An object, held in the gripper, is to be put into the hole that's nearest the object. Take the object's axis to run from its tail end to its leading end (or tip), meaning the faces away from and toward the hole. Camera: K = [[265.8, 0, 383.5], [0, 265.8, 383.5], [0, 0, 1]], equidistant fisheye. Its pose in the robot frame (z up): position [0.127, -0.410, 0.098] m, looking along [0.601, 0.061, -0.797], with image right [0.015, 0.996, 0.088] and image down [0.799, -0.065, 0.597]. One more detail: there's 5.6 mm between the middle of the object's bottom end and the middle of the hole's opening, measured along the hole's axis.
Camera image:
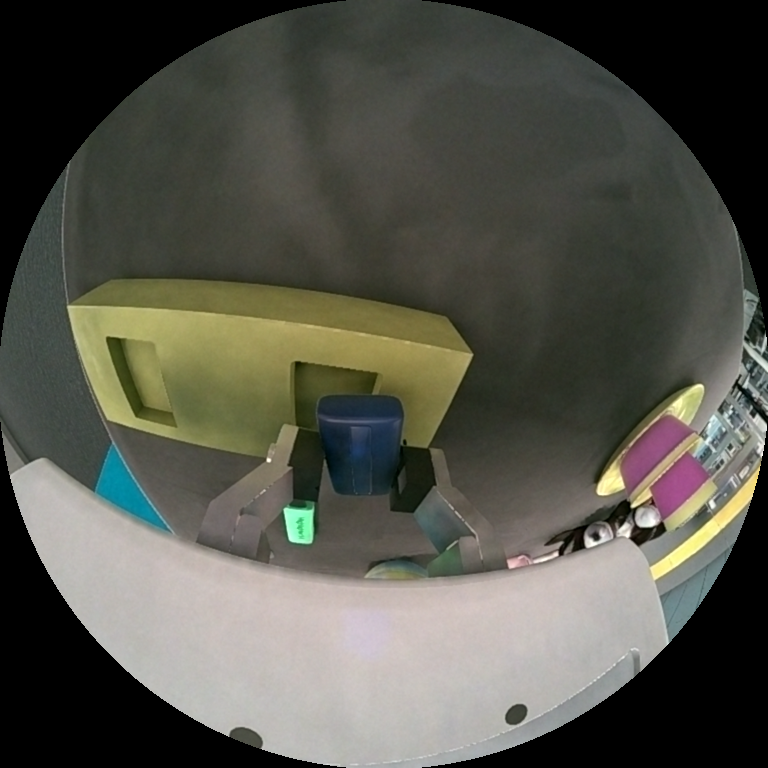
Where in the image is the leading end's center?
x=361, y=437

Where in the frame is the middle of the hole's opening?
x=329, y=417

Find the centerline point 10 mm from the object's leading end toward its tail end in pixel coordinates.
x=360, y=458

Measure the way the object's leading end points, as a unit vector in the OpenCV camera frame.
[-0.03, -0.54, 0.84]

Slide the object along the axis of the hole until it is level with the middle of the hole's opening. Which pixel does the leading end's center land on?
x=360, y=425

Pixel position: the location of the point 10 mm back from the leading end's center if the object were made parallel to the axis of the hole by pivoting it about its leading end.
x=361, y=460

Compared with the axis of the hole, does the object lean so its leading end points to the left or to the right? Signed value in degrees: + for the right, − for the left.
4

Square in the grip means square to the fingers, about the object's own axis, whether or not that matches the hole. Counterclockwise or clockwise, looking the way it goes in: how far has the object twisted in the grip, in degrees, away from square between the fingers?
counterclockwise, 13 degrees

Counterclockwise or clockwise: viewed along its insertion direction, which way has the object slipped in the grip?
It has slipped counterclockwise in the grip.

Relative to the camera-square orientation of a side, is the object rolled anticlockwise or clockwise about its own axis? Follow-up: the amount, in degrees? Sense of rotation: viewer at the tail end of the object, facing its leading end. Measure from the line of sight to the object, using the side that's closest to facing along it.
Anticlockwise, 3 deg

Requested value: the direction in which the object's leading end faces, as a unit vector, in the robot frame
[0.07, 0.05, -1.00]

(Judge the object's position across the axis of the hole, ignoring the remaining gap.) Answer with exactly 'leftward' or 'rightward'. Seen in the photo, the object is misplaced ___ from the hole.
rightward

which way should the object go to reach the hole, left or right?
left

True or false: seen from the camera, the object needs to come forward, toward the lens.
True

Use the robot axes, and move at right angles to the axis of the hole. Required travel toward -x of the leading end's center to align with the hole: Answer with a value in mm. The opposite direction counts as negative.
5.1

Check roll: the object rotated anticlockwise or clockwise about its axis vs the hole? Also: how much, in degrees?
Anticlockwise, 12 deg

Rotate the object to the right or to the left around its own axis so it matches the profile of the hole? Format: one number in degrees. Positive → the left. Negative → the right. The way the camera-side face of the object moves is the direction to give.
-12

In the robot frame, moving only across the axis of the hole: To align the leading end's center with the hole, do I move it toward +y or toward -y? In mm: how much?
-y, 10.4 mm

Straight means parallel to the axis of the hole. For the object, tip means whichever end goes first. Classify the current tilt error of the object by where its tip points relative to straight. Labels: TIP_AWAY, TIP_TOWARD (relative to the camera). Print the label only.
TIP_AWAY

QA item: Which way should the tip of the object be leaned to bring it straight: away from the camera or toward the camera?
The tip should be leaned 4° toward the camera.

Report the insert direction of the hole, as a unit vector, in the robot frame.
[0.00, 0.00, -1.00]
